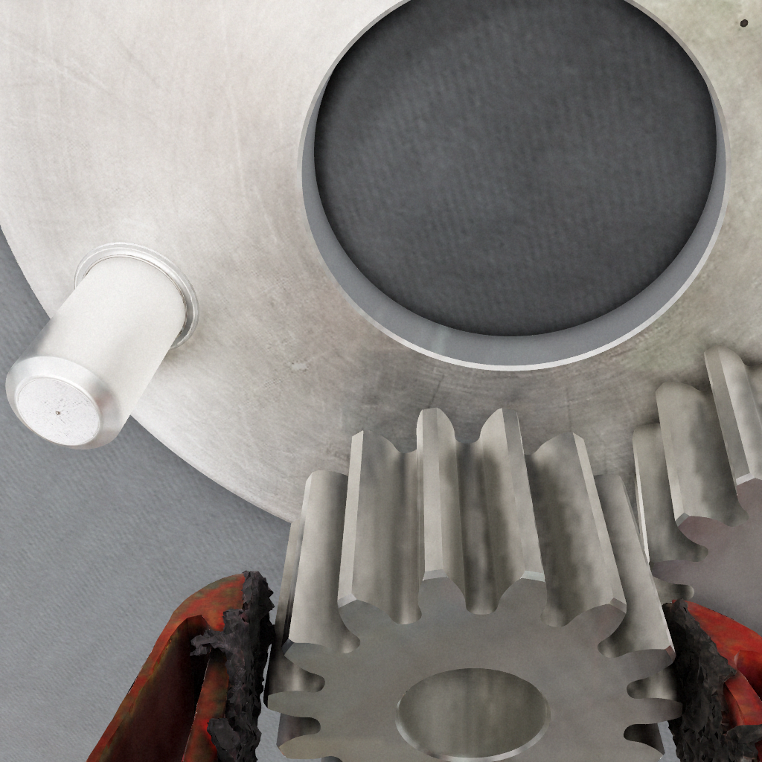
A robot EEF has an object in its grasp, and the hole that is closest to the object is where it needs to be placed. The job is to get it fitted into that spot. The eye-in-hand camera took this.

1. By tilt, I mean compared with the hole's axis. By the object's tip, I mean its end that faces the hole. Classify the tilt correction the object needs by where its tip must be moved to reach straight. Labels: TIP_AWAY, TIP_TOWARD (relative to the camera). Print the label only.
TIP_TOWARD

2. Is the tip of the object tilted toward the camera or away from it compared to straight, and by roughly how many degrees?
Away from the camera, 3°

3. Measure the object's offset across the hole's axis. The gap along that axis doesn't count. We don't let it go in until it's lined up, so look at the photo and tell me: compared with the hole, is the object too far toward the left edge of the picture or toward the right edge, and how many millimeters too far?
Toward the left edge, 1.1 mm

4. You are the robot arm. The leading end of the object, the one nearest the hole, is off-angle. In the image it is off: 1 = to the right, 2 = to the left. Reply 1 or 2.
2

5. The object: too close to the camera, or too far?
Too far

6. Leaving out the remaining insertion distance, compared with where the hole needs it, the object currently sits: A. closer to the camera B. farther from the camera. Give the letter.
B

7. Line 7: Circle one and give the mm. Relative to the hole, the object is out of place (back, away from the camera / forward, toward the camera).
Back, away from the camera, 35.5 mm
